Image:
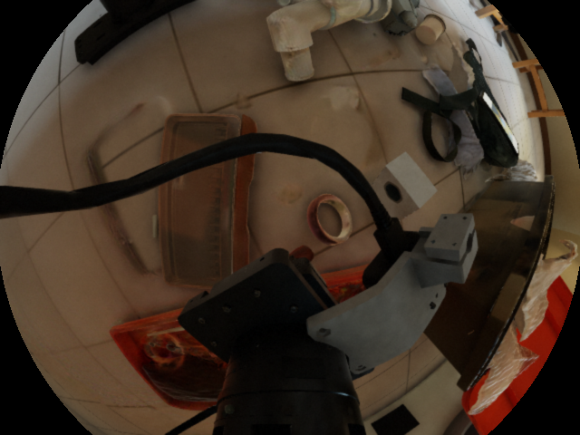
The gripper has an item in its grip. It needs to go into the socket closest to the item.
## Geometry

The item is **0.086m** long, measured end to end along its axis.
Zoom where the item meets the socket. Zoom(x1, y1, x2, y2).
zoom(260, 150, 410, 300)
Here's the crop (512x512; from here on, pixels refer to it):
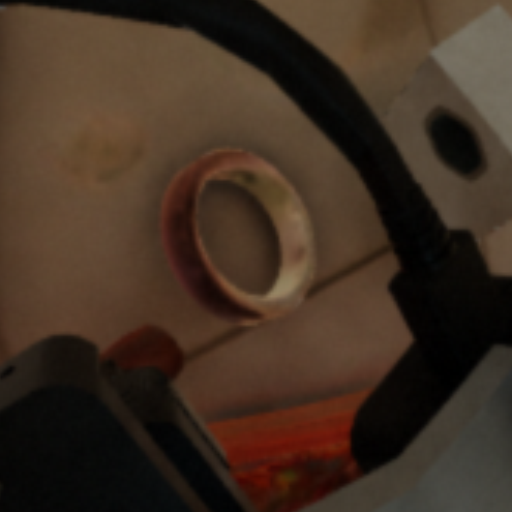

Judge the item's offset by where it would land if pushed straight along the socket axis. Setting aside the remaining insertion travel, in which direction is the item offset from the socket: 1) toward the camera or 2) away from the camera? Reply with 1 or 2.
2

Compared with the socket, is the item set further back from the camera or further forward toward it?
Further back

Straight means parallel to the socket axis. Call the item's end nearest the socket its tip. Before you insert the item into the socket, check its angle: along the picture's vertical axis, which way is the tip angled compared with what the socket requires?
Up

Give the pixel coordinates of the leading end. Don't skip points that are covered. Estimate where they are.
(174, 338)

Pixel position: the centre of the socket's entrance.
(455, 144)

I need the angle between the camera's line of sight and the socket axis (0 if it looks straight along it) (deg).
55.7

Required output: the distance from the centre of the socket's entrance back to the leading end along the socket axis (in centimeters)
10.09

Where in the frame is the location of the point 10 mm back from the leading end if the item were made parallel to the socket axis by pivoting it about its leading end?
(143, 360)

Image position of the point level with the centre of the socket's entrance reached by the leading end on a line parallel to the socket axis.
(440, 143)

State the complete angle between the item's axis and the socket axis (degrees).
5.3
